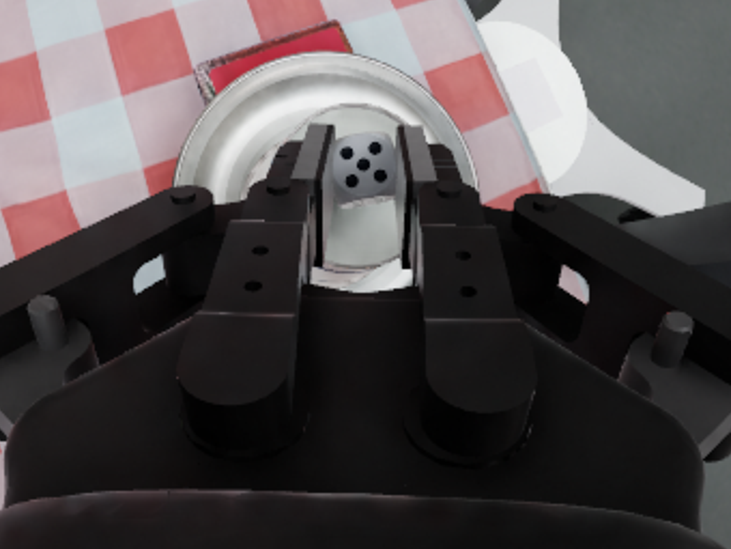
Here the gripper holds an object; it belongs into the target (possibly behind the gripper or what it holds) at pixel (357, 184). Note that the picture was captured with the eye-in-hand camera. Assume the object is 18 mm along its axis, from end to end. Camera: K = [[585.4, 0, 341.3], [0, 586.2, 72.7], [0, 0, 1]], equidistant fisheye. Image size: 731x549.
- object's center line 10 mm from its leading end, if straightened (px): (371, 170)
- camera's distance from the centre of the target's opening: 18.2 cm
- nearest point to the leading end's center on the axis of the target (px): (366, 177)
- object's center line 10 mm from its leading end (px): (363, 169)
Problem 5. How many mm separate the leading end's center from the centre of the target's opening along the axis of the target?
Unclear from nearly end-on: about 6 to 26 mm. A look from the side would help.
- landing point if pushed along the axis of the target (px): (355, 182)
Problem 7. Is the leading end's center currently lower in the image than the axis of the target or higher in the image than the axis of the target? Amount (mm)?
higher, 0.4 mm
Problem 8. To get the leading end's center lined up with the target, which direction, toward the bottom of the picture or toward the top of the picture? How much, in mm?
down, 0.4 mm
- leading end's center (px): (364, 176)
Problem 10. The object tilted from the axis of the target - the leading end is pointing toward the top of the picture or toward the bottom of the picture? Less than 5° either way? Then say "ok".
ok
